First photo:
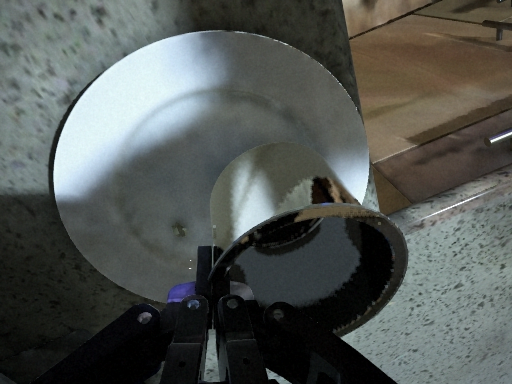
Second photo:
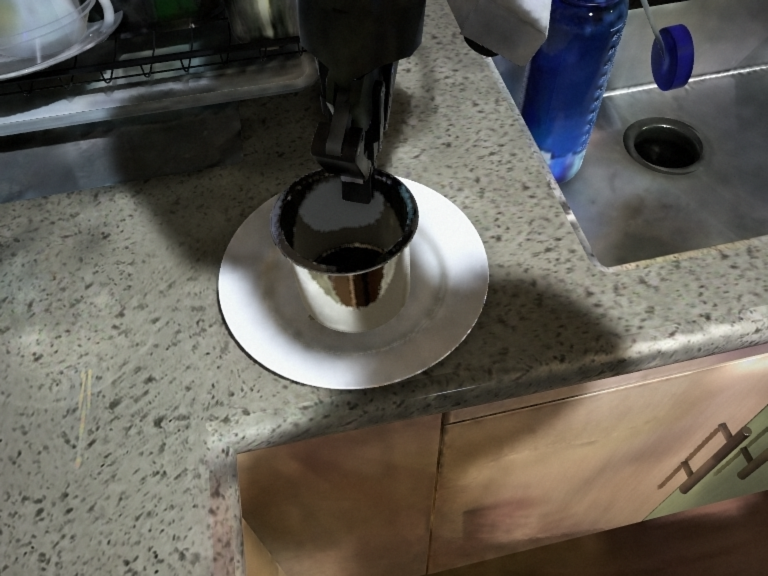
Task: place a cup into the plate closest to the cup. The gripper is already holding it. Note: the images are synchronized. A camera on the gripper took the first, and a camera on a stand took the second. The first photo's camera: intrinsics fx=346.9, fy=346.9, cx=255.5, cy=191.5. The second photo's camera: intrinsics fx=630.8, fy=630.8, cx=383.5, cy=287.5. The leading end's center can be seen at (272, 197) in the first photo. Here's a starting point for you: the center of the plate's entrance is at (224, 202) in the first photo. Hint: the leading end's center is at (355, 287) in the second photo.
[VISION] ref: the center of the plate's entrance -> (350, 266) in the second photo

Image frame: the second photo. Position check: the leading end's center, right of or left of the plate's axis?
Right
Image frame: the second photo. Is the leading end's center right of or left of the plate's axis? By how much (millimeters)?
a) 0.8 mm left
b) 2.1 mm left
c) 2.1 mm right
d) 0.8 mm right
c
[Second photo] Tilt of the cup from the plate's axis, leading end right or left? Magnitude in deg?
Right, 2°
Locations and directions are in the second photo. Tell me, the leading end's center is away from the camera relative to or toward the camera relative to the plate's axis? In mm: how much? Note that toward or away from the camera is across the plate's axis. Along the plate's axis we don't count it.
Toward, 33.3 mm
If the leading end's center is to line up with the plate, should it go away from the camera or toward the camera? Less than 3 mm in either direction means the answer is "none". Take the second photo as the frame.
Away
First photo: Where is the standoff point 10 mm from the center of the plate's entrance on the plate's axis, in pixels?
(225, 209)
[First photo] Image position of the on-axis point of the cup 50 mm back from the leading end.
(293, 245)
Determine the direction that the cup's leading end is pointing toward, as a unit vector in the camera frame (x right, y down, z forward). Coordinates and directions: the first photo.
[-0.19, -0.53, 0.83]
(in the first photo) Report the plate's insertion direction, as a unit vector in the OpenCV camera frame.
[-0.19, -0.50, 0.84]
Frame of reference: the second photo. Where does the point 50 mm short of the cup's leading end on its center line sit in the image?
(349, 246)
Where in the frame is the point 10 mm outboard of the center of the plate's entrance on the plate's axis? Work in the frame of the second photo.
(349, 259)
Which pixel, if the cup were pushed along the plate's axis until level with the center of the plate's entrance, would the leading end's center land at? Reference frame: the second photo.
(356, 299)
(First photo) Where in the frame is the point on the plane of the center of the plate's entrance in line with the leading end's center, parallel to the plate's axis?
(267, 185)
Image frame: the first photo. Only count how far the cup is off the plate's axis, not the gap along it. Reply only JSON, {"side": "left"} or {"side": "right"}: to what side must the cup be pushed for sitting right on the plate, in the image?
{"side": "left"}
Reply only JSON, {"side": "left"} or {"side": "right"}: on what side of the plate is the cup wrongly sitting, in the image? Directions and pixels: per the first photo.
{"side": "right"}
